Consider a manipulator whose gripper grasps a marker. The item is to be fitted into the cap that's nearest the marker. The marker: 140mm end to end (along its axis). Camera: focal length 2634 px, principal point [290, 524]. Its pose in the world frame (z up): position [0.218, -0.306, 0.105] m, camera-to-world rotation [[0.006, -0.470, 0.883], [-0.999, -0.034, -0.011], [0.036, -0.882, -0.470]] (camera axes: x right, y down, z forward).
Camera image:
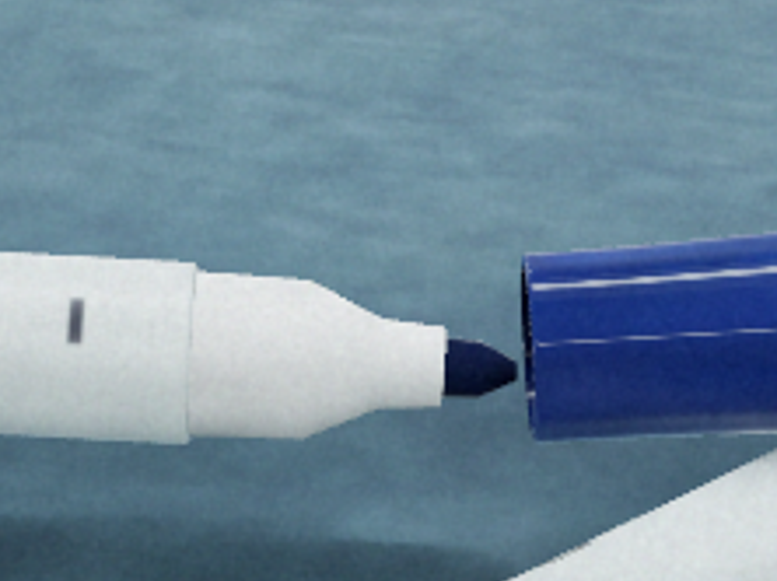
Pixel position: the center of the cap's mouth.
[527, 348]

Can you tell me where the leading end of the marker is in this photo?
[516, 371]

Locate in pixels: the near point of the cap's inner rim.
[532, 348]

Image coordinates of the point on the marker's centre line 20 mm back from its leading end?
[268, 357]

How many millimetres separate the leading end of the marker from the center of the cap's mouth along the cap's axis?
1.0 mm

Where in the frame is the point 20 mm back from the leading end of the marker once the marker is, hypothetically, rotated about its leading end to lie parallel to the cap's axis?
[268, 387]

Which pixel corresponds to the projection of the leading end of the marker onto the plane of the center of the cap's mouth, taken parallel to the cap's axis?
[528, 370]

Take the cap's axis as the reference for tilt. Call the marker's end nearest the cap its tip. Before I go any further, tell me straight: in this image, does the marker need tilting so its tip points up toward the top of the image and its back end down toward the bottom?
Yes

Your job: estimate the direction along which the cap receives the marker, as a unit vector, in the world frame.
[0.00, -0.99, 0.11]

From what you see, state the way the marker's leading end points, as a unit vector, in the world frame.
[-0.02, -1.00, -0.01]

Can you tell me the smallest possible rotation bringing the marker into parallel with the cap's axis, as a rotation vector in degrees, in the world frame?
[-7, 0, 1]

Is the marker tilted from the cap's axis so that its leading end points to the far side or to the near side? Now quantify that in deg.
Far side, 2 degrees

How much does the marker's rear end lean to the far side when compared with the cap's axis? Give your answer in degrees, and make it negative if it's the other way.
-2

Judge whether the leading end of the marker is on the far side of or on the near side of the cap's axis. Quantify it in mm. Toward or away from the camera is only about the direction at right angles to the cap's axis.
Unclear from this view: probably between 12.0 mm to the near side and 9.0 mm to the far side. A closer look or another angle would help.
